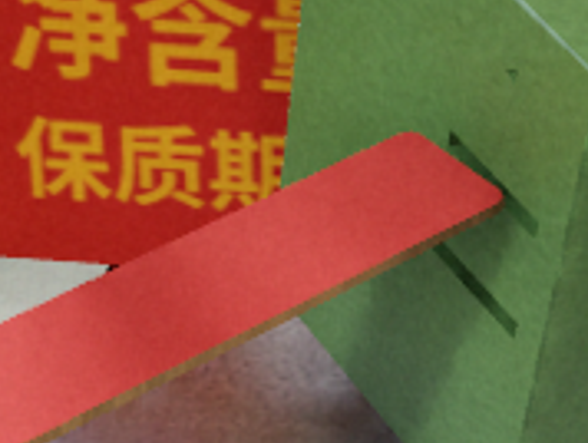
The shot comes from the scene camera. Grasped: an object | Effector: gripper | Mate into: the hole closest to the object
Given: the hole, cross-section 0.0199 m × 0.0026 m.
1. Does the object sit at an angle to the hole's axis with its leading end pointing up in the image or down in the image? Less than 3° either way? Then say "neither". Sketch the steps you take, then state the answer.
Leading end at (459, 167)
50 mm back along its center line: (112, 337)
If it were straight, that would be at (84, 267)
The difference has a component of 75.5 px down in the image
At about 9.06 px/mm, that's 75.5 / 9.06 = 8.3 mm
Its back end leans asin(8.3 / 50) = 10° that way, so its leading end points up in the image
Answer: up
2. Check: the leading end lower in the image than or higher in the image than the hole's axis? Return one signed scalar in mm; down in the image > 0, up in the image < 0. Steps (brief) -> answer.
Leading end at (459, 167), hole at (492, 184)
Gap along the axis ≈ 4.1 mm
Pushed straight in, it lands at (487, 159)
Its miss has a component of 24.7 px up in the image
Scale that way ≈ 8.23 px/mm
Offset = 24.7 / 8.23 = 3.0 mm
Answer: -3.0
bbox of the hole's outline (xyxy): [447, 129, 539, 239]
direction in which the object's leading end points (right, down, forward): [0.76, -0.44, 0.48]
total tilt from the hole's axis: 10°
